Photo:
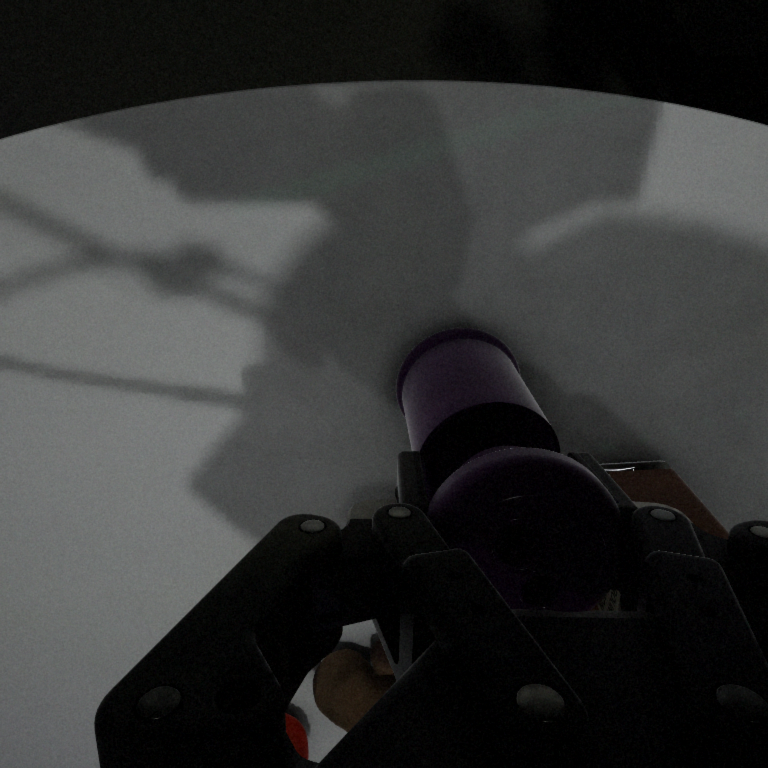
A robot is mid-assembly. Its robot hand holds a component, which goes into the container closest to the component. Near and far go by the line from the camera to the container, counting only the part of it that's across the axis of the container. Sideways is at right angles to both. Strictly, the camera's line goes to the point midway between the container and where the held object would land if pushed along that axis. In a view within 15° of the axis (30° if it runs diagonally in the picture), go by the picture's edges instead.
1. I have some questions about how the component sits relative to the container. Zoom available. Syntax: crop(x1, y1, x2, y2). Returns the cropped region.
crop(330, 320, 630, 620)
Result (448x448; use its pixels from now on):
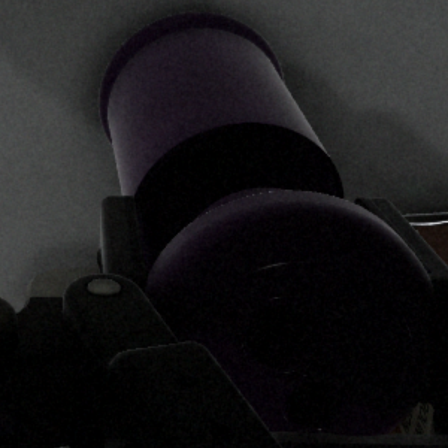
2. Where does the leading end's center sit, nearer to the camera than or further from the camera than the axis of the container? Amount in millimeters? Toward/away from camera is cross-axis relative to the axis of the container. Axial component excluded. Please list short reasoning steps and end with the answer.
Leading end at x=260, y=261, container at x=237, y=218
Gap along the axis ≈ 16.1 mm
Pushed straight in, it lands at x=239, y=210
Its miss has a component of 6.4 px nearer to the camera
Scale that way ≈ 4.15 px/mm
Offset = 6.4 / 4.15 = 1.5 mm
So: nearer, 1.5 mm
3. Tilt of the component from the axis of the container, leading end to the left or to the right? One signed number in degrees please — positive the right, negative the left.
1
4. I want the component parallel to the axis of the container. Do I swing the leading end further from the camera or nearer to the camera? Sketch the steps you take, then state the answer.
Leading end at x=260, y=261
30 mm back along its center line: x=296, y=366
If it were straight, that would be at x=310, y=386
The difference has a component of 21.3 px nearer to the camera
At about 4.93 px/mm, that's 21.3 / 4.93 = 4.3 mm
Its tail end leans asin(4.3 / 30) = 8° that way, so its leading end points further from the camera
So: nearer
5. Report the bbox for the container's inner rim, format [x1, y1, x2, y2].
[137, 130, 336, 296]
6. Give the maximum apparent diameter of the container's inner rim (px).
203 px
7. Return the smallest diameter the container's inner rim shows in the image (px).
163 px
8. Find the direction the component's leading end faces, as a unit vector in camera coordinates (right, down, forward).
[0.02, -0.34, 0.94]
